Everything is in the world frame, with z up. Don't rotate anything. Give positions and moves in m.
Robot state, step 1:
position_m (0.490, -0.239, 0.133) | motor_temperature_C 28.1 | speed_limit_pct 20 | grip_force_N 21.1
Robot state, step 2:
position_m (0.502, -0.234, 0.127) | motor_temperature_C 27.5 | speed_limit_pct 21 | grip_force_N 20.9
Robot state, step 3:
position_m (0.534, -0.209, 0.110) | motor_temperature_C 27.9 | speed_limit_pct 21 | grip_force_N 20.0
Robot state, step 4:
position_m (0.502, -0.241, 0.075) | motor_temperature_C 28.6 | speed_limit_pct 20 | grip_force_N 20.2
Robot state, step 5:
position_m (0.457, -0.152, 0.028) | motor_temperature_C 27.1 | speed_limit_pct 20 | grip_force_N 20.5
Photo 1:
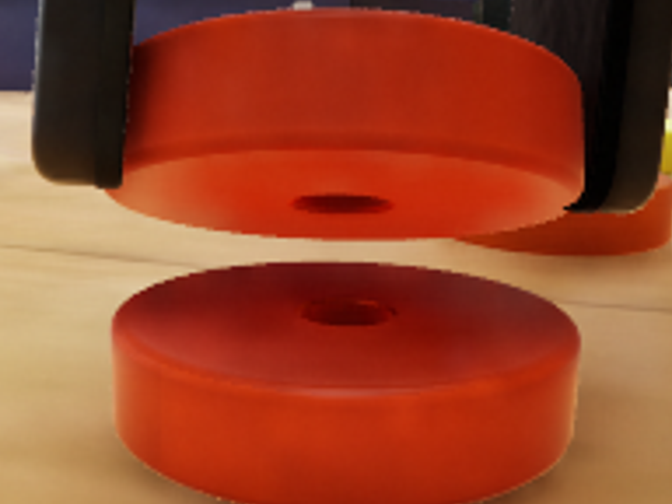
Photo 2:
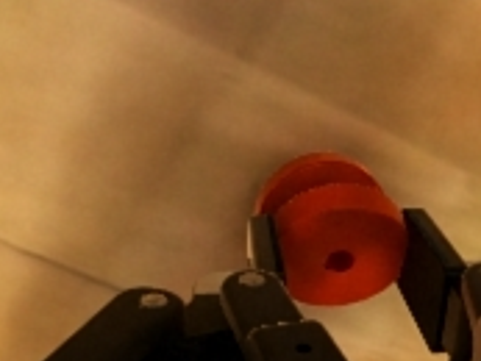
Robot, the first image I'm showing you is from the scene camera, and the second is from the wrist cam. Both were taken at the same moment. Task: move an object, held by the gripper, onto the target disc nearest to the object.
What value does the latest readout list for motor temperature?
27.1 C
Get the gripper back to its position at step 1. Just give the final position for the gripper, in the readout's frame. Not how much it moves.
(0.490, -0.239, 0.133)
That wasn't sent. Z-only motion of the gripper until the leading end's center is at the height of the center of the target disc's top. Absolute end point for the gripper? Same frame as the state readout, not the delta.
(0.457, -0.152, 0.019)
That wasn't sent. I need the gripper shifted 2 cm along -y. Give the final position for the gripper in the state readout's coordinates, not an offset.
(0.457, -0.172, 0.028)
